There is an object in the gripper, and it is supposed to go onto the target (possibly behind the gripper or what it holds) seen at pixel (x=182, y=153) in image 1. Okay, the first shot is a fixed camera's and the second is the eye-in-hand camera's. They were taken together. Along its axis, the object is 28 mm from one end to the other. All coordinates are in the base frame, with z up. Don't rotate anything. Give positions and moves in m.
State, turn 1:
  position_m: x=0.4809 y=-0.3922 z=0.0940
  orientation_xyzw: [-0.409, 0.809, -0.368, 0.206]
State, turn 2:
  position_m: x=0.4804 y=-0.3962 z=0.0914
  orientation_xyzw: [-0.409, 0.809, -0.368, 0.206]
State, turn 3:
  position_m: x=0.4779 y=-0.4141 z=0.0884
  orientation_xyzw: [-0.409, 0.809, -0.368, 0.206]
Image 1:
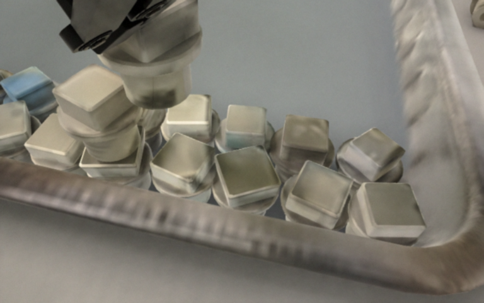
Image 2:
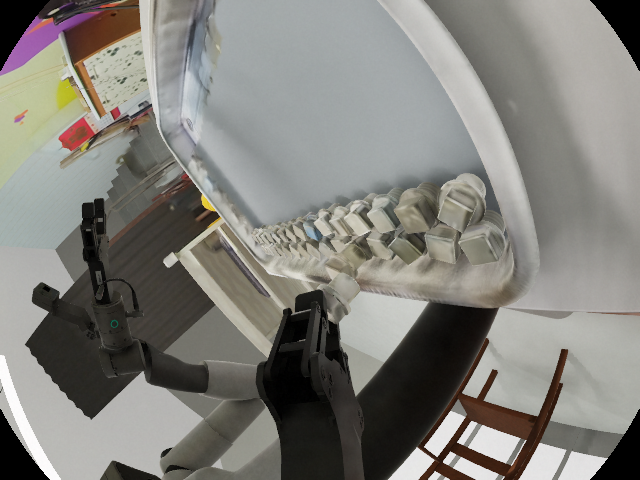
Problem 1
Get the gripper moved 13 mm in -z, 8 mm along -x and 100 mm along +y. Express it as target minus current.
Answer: x=-0.0080 y=0.1000 z=-0.0130
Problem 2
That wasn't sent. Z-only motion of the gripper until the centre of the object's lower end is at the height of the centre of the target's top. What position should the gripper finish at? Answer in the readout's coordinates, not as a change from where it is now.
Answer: x=0.4779 y=-0.4141 z=0.0565
